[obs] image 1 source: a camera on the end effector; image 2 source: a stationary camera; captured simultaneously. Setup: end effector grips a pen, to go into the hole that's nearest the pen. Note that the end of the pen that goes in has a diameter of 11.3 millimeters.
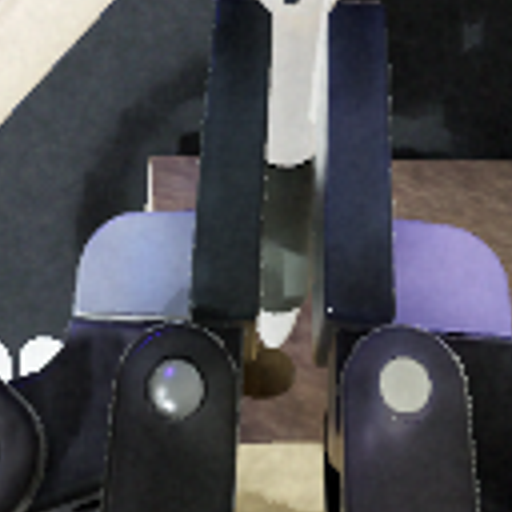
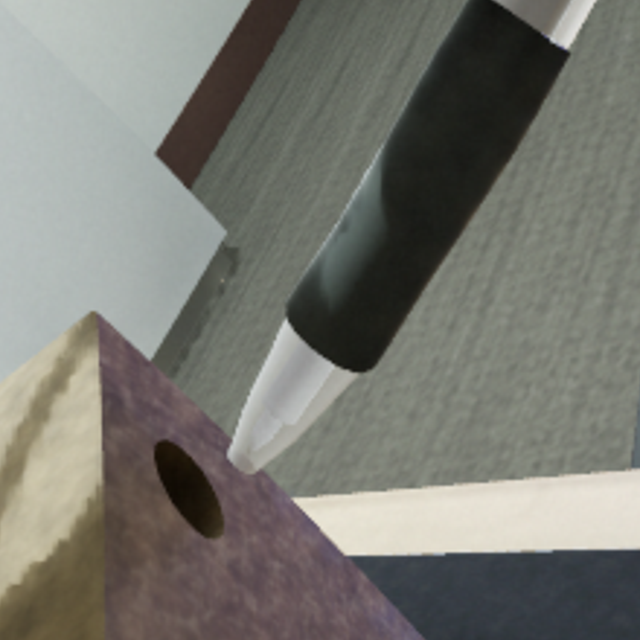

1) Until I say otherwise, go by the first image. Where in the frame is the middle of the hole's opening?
[259, 370]

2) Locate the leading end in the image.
[273, 337]

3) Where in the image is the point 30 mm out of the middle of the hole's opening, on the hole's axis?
[275, 227]

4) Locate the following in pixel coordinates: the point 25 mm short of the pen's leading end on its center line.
[279, 257]

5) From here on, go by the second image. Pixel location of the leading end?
[241, 462]

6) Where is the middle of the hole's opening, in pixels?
[190, 489]

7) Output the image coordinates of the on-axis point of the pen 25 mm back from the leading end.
[367, 276]

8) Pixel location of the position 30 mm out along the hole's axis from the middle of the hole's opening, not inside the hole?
[408, 339]

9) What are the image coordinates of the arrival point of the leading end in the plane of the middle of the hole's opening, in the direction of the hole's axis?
[189, 497]

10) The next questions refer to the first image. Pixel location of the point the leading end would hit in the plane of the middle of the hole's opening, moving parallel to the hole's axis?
[269, 371]

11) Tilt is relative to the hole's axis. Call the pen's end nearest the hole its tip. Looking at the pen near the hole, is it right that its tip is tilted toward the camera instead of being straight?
No

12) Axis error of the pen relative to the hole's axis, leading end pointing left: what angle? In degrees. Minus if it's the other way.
-1

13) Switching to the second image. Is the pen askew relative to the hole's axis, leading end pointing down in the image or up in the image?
Down
